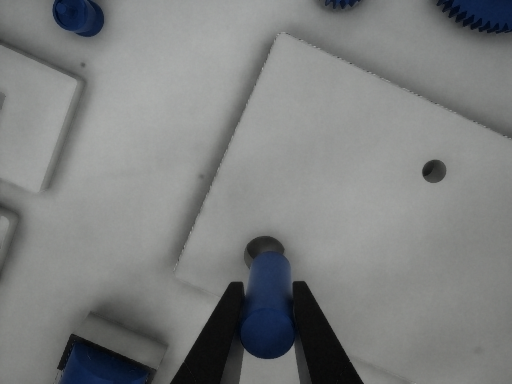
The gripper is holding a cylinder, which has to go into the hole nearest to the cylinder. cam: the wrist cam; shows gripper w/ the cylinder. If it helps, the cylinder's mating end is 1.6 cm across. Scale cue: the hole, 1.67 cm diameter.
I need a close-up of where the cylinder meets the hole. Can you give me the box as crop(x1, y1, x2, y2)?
crop(200, 190, 360, 350)
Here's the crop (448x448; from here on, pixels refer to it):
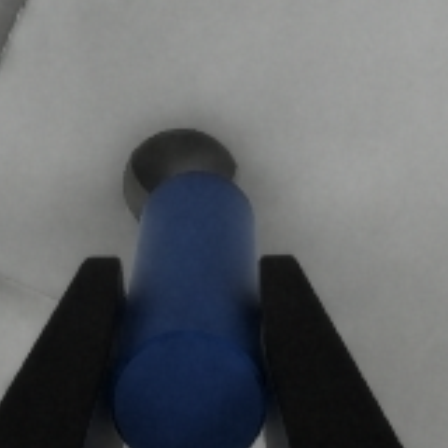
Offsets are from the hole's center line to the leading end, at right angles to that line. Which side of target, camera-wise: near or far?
Far.
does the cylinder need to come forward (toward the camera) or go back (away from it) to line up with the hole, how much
forward, 3.5 mm
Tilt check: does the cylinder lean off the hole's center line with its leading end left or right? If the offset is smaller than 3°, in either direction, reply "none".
none
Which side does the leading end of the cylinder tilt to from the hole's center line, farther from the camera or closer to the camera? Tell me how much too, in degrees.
1° farther
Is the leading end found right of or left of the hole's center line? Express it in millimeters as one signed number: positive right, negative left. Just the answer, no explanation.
2.6
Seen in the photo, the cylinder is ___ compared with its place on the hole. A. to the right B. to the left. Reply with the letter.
A
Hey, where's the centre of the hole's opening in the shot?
(181, 185)
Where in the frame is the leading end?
(197, 223)
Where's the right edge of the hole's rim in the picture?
(240, 188)
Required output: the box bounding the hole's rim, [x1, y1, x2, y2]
[123, 129, 239, 239]
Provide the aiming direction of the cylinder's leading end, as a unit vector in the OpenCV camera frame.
[0.05, -0.19, 0.98]
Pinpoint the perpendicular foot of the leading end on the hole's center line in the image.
(180, 198)
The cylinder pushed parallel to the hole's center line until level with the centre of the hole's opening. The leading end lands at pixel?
(198, 209)
